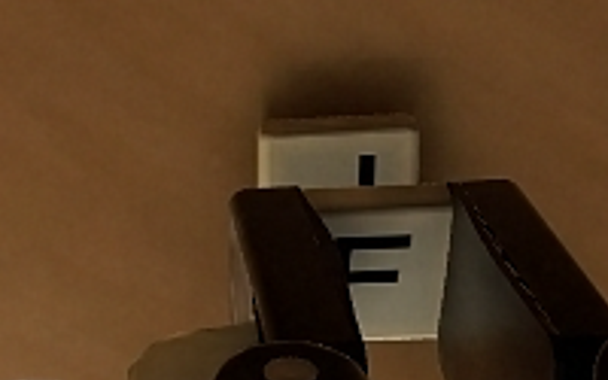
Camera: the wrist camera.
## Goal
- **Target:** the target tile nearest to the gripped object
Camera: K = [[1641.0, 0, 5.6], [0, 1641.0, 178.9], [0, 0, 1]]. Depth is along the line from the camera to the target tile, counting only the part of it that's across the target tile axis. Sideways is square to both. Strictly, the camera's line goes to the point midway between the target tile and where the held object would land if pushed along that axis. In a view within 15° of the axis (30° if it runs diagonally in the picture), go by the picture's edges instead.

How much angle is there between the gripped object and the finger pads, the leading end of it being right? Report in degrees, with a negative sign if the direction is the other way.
0
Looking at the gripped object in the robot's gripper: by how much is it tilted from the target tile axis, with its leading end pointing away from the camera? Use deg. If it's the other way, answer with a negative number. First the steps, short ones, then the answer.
Leading end at [362, 252]
10 mm back along its center line: [380, 316]
If it were straight, that would be at [381, 294]
The difference has a component of 21.9 px farther from the camera
At about 8.93 px/mm, that's 21.9 / 8.93 = 2.5 mm
Its back end leans asin(2.5 / 10) = 14° that way, so its leading end points closer to the camera
Answer: -14
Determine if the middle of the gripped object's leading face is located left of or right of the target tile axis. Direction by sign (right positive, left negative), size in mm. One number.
-0.1
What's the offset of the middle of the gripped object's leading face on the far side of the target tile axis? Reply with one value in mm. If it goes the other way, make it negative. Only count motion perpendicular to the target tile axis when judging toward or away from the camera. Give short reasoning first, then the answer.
Leading end at [362, 252], target tile at [340, 200]
Gap along the axis ≈ 24.1 mm
Pushed straight on, it lands at [323, 167]
Its miss has a component of 36.3 px closer to the camera
Scale that way ≈ 7.7 px/mm
Offset = 36.3 / 7.7 = 4.7 mm
Answer: -4.7
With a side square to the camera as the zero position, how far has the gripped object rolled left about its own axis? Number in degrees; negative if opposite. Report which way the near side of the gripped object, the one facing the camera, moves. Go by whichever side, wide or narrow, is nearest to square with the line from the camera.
-17
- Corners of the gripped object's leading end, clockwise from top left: [277, 184], [464, 177], [442, 315], [267, 322]
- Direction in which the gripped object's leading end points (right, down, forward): [-0.01, -0.61, 0.80]
